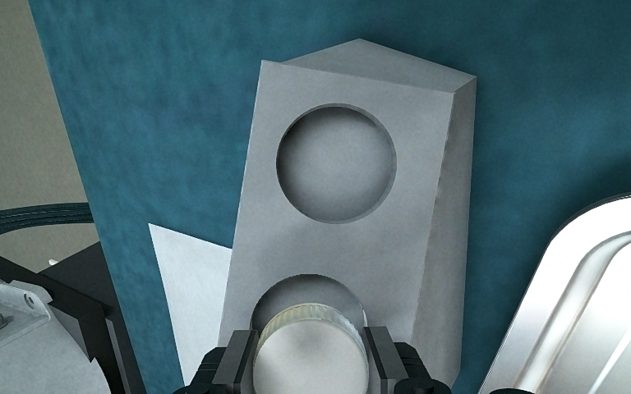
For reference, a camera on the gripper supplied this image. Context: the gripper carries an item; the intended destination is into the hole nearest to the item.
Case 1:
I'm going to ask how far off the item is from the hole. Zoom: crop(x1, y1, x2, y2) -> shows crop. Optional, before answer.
crop(190, 174, 410, 394)
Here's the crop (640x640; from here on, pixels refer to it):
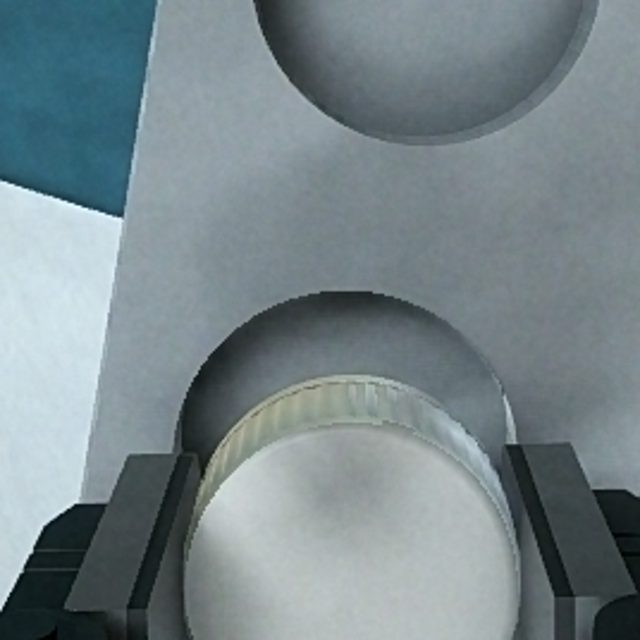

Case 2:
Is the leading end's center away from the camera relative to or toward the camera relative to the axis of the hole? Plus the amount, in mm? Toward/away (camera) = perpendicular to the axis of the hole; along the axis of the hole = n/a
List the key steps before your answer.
Leading end at (350, 530), hole at (345, 461)
Gap along the axis ≈ 12.3 mm
Pushed straight in, it lands at (349, 489)
Its miss has a component of 28.8 px away from the camera
Scale that way ≈ 8.79 px/mm
Offset = 28.8 / 8.79 = 3.3 mm
=> away, 3.3 mm

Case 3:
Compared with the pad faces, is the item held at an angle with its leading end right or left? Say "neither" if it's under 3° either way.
neither

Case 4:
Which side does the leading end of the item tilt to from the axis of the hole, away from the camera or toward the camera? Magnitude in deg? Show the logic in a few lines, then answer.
Leading end at (350, 530)
10 mm back along its center line: (351, 565)
If it were straight, that would be at (352, 568)
The difference has a component of 3.8 px toward the camera
At about 10.09 px/mm, that's 3.8 / 10.09 = 0.4 mm
Its back end leans asin(0.4 / 10) = 2° that way, so its leading end points away from the camera
=> away, 2°

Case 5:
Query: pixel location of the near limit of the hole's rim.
(340, 290)

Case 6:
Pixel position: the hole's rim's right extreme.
(517, 454)

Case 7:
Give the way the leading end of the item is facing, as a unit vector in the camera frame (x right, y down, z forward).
[-0.01, -0.02, 1.00]
